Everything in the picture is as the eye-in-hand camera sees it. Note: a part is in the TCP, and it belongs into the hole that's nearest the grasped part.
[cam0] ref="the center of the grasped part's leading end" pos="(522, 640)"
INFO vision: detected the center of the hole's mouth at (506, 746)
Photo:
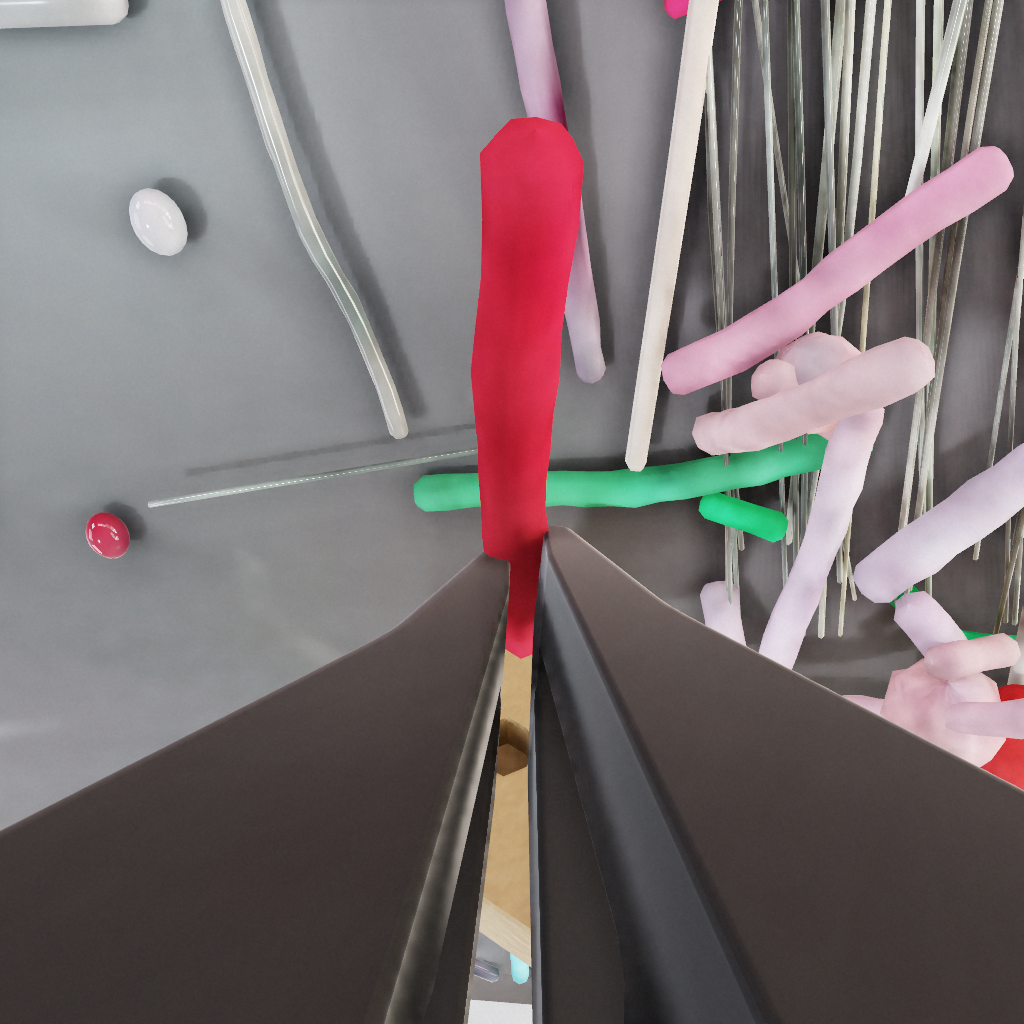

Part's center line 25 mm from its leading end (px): (524, 537)
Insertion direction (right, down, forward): [-0.01, 0.60, 0.80]
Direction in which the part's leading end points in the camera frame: [0.00, 0.55, 0.84]
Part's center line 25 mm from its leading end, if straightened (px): (526, 523)
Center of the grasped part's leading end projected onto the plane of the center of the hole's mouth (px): (518, 747)
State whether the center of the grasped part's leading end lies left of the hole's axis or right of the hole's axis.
Right
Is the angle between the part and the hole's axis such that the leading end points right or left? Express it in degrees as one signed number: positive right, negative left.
0.4
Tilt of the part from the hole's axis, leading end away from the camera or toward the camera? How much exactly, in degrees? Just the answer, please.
Away, 4.2 deg
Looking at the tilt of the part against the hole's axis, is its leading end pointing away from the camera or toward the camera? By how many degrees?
Away, 4.2 deg
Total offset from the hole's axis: 2.0 mm
